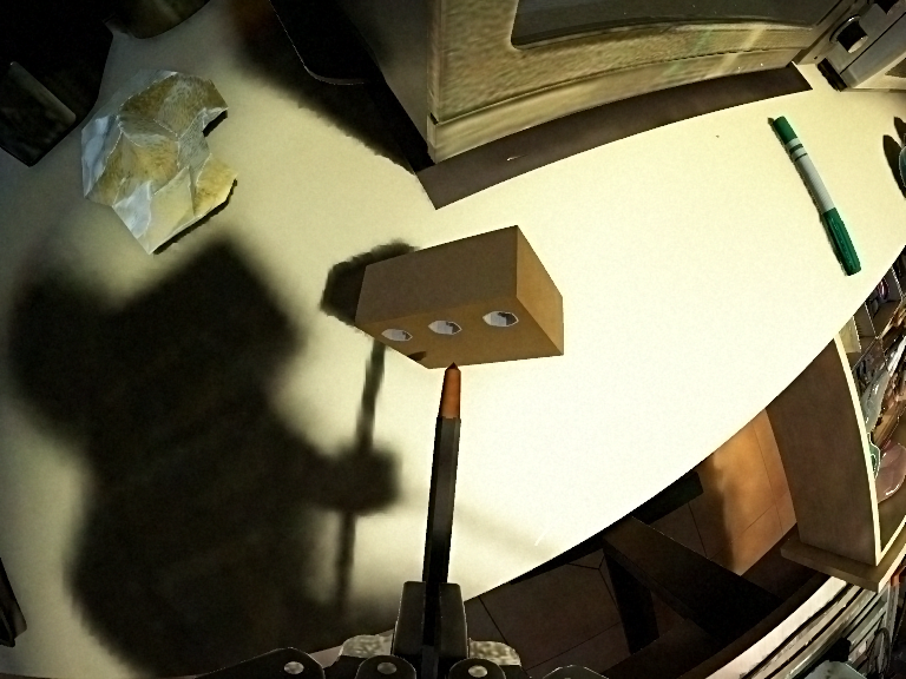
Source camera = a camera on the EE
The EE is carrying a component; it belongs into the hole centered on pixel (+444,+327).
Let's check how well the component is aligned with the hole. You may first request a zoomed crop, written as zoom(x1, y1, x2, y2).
zoom(380, 280, 570, 470)
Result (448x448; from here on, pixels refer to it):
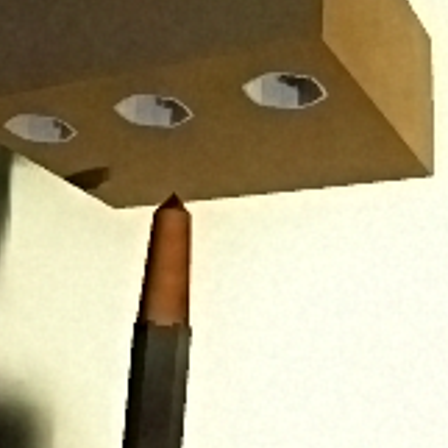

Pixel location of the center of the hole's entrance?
(153, 111)

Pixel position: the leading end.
(174, 192)

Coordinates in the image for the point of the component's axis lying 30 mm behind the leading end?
(155, 414)

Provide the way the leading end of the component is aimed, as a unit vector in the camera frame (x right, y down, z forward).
[0.08, -0.95, 0.30]

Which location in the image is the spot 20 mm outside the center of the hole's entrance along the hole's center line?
(138, 255)

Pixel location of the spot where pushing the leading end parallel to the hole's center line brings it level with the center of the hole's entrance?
(180, 130)

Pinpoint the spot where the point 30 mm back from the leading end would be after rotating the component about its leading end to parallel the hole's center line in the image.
(153, 413)

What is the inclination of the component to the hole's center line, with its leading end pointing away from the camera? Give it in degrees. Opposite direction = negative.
-5

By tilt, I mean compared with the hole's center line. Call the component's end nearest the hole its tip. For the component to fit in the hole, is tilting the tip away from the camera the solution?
Yes

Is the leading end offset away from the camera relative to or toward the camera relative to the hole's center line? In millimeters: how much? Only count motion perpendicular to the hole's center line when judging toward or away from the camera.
Away, 6 mm

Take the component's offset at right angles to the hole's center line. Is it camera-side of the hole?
No.
